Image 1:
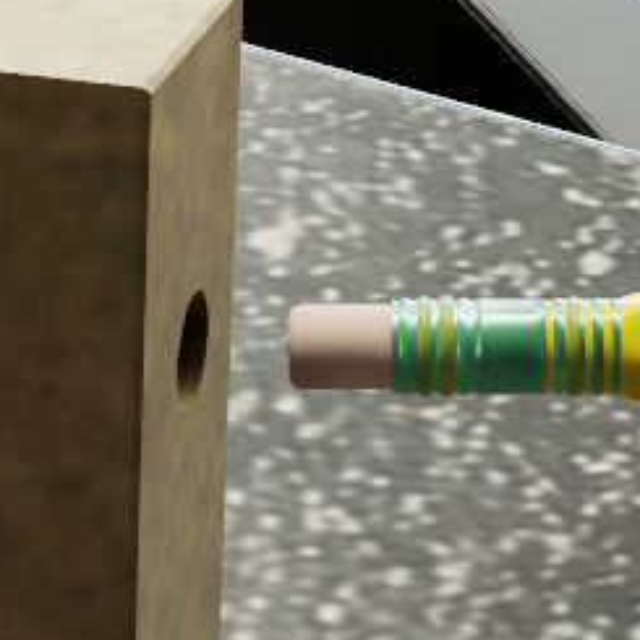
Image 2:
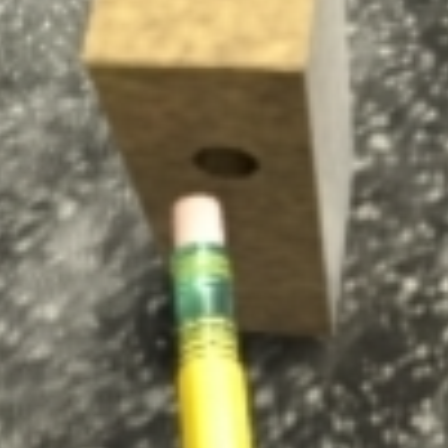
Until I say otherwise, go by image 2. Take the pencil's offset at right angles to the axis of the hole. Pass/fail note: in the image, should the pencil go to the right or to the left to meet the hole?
To the right
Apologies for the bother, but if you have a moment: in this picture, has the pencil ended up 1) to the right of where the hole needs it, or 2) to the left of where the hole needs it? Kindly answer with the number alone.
2
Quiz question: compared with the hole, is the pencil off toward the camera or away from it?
Toward it
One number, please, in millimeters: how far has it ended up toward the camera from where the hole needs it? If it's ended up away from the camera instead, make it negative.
+1.8 mm
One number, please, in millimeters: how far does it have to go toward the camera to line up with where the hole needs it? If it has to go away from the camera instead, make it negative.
-1.8 mm
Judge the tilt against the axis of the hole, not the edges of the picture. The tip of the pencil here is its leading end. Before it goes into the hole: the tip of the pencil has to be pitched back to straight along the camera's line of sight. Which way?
Toward the lens
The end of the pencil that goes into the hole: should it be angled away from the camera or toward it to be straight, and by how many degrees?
Toward the camera, 5.4°
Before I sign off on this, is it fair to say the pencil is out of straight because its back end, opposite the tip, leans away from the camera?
No
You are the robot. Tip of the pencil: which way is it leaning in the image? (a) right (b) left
b
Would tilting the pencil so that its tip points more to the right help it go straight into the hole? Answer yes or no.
yes
